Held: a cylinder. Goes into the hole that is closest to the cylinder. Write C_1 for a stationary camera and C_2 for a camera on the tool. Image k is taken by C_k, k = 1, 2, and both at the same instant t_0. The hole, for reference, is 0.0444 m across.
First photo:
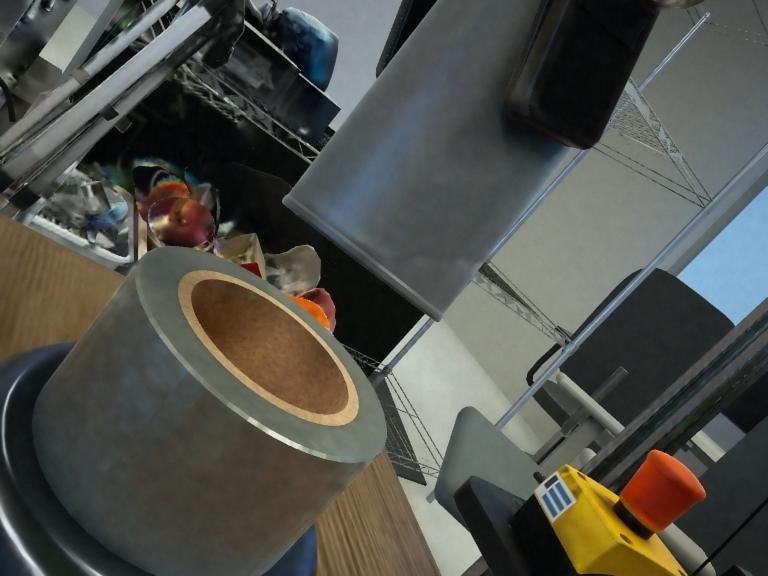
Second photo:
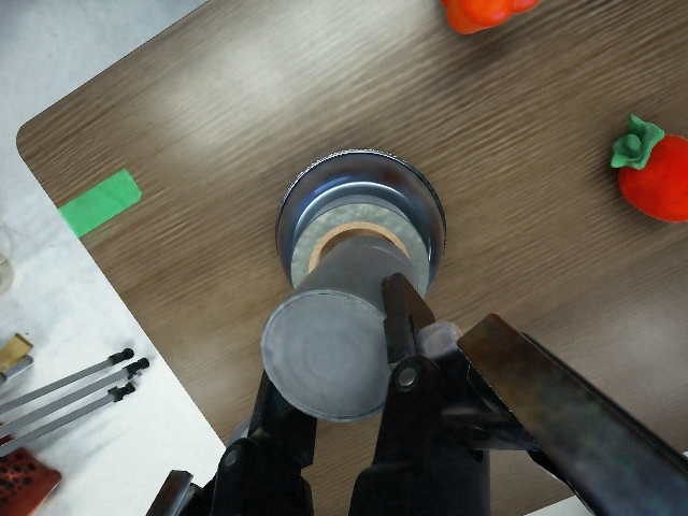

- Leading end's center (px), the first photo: (360,263)
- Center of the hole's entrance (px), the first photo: (274,343)
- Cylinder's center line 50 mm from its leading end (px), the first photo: (500,80)
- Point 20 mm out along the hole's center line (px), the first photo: (328,279)
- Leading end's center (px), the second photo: (367,284)
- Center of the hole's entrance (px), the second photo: (359,272)
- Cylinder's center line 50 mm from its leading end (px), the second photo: (340,337)
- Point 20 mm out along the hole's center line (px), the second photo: (359,284)
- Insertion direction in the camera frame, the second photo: [0.04, -0.24, 0.97]
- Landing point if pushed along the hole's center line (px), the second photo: (366,266)
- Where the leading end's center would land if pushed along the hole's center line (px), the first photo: (281,355)

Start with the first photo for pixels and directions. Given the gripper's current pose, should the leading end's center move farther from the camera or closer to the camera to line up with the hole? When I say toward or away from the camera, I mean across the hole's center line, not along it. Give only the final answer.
Farther

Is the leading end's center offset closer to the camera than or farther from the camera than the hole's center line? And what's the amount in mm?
Closer, 3 mm

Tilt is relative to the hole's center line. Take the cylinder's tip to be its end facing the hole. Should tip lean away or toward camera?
away

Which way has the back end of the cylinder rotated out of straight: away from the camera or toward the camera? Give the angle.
Away from the camera, 10.6°
